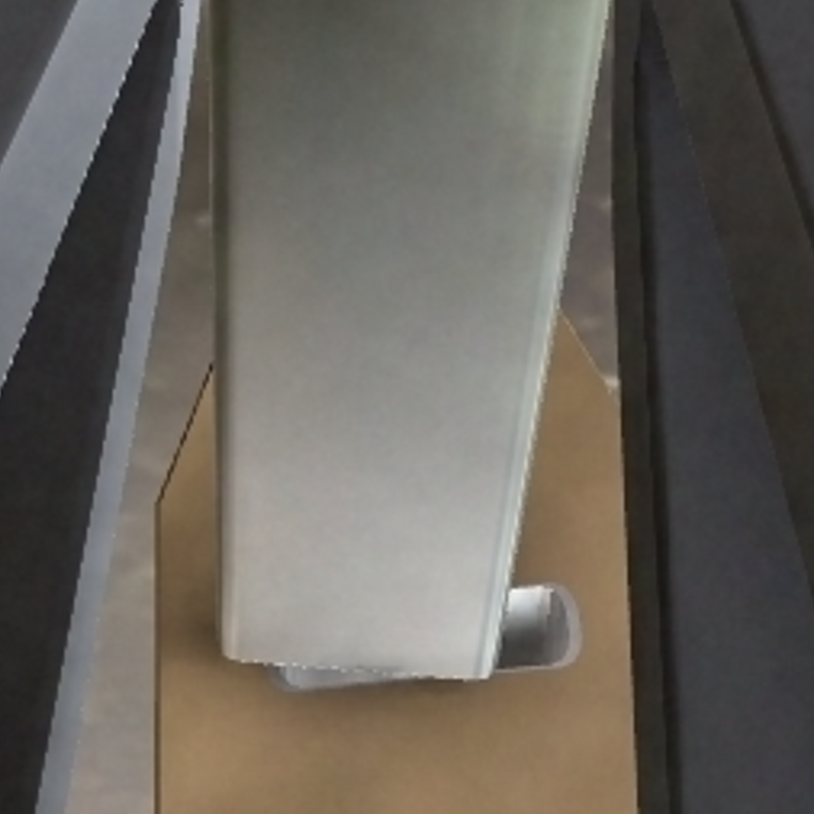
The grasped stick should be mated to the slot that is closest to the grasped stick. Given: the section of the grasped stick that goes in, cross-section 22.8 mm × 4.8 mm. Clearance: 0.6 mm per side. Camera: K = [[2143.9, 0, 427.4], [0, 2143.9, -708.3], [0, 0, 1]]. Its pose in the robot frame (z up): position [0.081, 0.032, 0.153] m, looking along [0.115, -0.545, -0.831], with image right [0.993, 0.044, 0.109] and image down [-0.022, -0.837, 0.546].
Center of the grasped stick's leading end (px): (357, 647)
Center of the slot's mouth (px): (423, 635)
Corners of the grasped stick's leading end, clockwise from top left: (223, 607), (496, 629), (494, 689), (216, 666)
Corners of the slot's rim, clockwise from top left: (276, 609), (562, 584), (573, 662), (279, 689)
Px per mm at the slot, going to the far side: 12.9
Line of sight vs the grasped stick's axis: 21°
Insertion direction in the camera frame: [-0.04, 0.84, 0.54]
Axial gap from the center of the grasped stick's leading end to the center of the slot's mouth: 1 mm
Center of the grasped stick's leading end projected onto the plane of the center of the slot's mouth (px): (357, 655)
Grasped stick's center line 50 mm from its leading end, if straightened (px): (377, 290)
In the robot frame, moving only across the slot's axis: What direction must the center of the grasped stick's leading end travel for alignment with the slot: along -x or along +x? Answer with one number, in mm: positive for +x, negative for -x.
6
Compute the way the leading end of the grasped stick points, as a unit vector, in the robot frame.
[0.00, -1.00, -0.06]
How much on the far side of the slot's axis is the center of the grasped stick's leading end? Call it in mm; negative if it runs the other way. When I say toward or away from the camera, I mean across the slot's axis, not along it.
-2
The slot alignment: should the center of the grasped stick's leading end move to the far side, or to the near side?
Far side
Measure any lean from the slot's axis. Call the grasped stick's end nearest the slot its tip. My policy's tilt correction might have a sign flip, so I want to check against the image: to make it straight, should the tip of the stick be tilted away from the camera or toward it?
The tip should be tilted toward the camera.
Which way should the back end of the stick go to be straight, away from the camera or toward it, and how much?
Away from the camera, 4 degrees.
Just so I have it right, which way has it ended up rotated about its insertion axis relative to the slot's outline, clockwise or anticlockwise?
Clockwise
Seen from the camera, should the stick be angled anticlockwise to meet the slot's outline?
Yes
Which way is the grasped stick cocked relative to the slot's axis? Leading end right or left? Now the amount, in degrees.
Left, 1°
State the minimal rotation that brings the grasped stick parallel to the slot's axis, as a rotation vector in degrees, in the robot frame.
[-4, 0, 0]
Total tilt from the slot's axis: 4°
